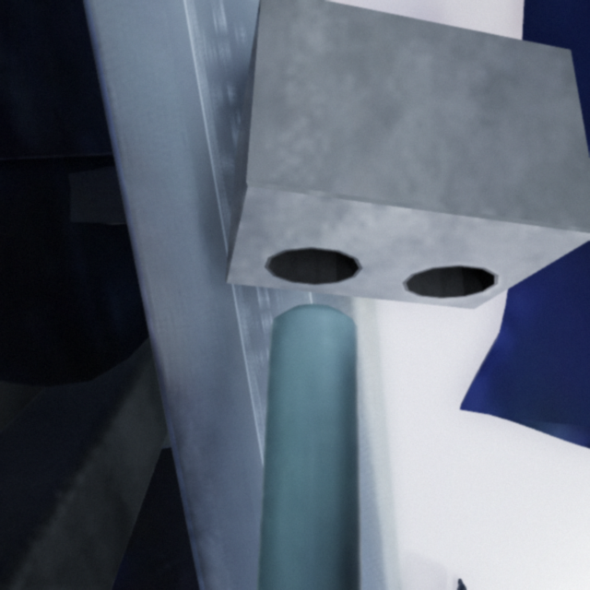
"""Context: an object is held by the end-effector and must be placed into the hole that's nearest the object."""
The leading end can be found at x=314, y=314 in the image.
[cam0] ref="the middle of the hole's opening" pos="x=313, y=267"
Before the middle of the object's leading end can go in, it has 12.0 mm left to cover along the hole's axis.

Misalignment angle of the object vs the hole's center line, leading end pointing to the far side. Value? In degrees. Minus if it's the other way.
4

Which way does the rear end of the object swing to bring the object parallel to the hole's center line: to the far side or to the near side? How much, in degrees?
4 degrees to the far side

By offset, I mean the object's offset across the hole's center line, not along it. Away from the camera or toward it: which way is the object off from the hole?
toward

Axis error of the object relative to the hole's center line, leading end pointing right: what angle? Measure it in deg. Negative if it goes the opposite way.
0

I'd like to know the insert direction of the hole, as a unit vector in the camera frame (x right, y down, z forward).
[0.04, -0.94, 0.34]

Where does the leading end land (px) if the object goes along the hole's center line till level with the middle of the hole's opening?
x=315, y=261

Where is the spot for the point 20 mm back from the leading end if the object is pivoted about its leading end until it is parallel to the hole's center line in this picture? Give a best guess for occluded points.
x=311, y=411

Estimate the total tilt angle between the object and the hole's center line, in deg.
4
